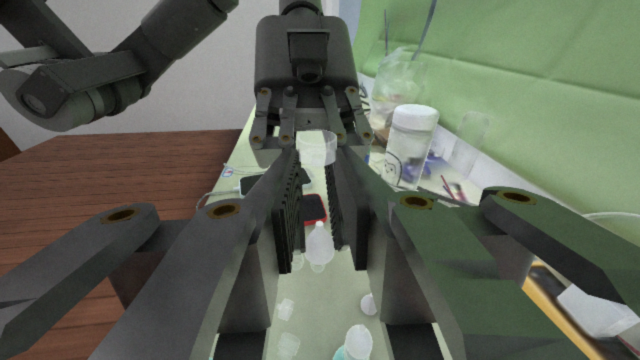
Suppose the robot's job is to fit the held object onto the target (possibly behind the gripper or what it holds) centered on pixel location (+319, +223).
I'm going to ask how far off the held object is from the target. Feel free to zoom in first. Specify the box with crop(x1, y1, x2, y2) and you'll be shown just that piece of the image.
crop(270, 120, 400, 250)
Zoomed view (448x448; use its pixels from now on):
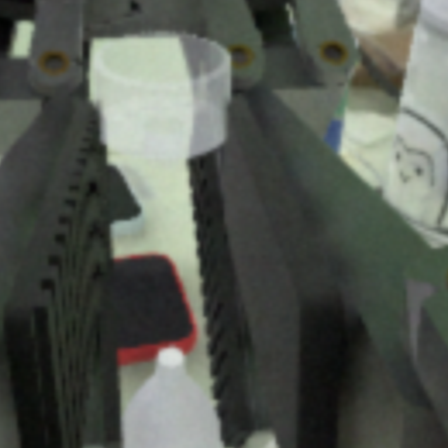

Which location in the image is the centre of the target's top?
(170, 356)

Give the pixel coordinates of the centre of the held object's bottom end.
(162, 160)

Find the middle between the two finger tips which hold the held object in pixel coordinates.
(164, 166)

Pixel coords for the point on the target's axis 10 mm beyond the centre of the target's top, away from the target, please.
(171, 313)

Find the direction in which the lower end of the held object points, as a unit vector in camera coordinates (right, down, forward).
[0.00, 0.82, 0.57]

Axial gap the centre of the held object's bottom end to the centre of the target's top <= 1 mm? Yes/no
No

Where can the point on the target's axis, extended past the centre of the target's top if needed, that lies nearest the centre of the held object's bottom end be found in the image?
(172, 185)

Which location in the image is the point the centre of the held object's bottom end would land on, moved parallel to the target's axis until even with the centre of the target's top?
(162, 328)

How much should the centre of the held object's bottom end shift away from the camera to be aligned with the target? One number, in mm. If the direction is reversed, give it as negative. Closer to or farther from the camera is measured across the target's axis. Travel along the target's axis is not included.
-7.0

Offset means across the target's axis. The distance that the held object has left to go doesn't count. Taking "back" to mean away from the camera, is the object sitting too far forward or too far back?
too far back

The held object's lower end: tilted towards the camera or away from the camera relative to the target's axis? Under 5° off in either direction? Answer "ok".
ok
